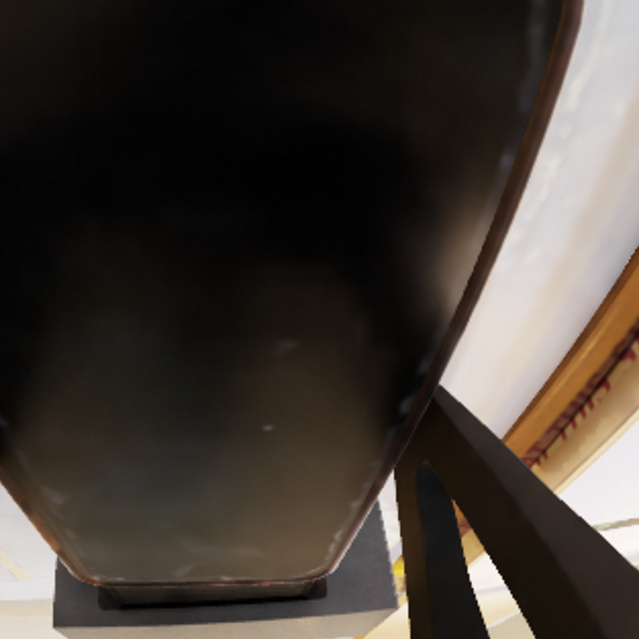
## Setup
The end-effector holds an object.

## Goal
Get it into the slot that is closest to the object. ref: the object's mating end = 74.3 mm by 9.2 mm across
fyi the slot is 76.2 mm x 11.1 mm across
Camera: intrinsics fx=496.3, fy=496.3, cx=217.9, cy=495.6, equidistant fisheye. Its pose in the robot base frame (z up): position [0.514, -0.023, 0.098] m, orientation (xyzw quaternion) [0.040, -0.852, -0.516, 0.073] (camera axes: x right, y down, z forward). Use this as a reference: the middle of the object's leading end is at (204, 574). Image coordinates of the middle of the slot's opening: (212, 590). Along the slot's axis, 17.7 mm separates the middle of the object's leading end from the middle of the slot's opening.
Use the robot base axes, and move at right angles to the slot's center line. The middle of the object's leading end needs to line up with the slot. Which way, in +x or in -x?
-x
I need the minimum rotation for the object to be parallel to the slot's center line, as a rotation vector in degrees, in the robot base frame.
[-1, 0, 0]
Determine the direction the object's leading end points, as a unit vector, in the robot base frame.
[-0.15, 0.99, 0.01]
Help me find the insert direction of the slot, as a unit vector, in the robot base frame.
[-0.15, 0.99, 0.00]
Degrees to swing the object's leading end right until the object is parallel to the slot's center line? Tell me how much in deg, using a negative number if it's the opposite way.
0
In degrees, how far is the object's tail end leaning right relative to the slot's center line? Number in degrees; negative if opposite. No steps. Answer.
0
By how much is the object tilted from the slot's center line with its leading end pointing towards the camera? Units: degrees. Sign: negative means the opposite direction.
1
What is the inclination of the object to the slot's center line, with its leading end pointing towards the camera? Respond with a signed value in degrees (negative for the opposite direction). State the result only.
1
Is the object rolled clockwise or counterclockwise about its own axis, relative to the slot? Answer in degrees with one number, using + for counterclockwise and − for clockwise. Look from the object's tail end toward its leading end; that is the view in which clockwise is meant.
-2
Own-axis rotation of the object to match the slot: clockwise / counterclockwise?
Counterclockwise
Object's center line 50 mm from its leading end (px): (196, 493)
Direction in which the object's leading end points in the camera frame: [0.01, 0.47, 0.88]
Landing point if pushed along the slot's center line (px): (206, 590)
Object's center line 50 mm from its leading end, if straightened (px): (197, 496)
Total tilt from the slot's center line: 1 degree
